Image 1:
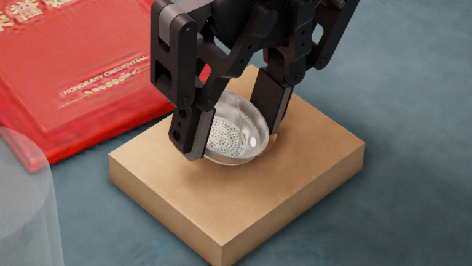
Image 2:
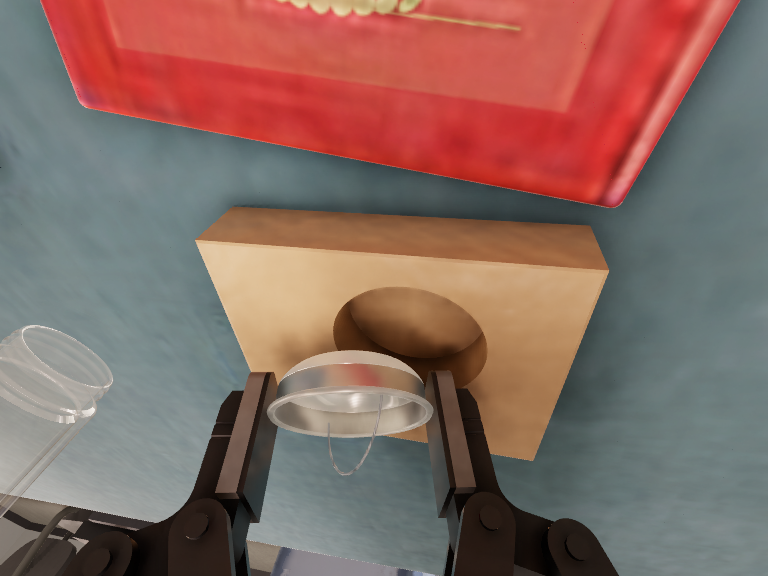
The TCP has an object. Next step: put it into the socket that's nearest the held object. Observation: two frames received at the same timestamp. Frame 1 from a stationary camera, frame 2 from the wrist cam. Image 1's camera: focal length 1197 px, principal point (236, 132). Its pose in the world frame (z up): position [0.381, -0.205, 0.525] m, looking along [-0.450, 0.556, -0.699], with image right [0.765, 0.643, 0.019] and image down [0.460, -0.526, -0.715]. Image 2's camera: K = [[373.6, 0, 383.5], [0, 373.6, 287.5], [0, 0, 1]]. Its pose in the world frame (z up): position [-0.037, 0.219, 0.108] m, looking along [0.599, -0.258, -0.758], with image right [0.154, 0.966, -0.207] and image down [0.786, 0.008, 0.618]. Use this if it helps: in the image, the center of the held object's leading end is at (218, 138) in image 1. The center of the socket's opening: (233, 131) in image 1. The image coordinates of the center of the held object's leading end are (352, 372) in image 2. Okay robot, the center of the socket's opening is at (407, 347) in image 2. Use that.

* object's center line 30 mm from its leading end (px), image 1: (237, 106)
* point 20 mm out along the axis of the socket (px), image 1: (233, 106)
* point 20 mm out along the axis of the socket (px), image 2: (396, 397)
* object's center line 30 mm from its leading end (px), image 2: (350, 470)
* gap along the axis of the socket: 0.0091 m
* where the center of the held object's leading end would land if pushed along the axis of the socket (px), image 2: (359, 351)
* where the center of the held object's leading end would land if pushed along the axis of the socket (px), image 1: (218, 149)
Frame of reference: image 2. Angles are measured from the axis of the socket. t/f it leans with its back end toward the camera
false
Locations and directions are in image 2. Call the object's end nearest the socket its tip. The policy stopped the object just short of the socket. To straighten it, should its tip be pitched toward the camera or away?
Its tip should be pitched away from the camera.
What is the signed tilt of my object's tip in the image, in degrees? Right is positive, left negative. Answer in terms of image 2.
-15.9°
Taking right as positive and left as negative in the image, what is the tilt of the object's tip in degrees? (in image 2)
-15.9°
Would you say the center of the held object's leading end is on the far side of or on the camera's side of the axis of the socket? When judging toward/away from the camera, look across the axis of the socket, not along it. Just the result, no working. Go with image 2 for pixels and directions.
far side
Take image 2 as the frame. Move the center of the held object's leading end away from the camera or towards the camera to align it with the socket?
towards
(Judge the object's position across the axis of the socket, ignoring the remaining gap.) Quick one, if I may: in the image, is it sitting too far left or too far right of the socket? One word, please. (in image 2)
left
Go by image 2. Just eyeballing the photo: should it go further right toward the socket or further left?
It should go further right.
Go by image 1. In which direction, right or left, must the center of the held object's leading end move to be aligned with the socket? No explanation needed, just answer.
right
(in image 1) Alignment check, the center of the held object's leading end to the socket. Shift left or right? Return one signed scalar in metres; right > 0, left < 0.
0.0086
